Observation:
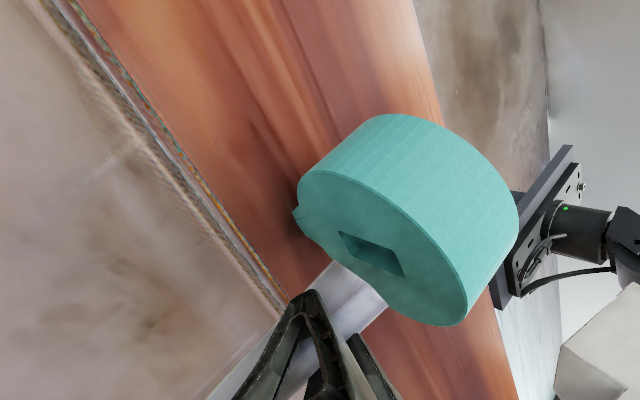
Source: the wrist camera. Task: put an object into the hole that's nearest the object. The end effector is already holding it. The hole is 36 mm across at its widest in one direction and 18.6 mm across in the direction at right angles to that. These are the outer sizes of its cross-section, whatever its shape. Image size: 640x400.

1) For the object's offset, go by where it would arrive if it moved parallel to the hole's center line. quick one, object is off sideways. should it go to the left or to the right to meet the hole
to the left
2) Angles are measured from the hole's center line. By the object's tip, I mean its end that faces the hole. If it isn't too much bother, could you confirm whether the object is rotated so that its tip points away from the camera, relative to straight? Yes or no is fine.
No
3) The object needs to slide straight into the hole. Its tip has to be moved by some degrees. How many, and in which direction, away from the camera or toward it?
13 degrees, away from the camera.
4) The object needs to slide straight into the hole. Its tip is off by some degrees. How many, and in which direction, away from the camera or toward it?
13 degrees, toward the camera.
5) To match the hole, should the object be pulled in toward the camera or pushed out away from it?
Pulled in
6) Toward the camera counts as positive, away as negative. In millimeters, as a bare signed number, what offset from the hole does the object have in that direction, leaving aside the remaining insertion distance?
-4.2
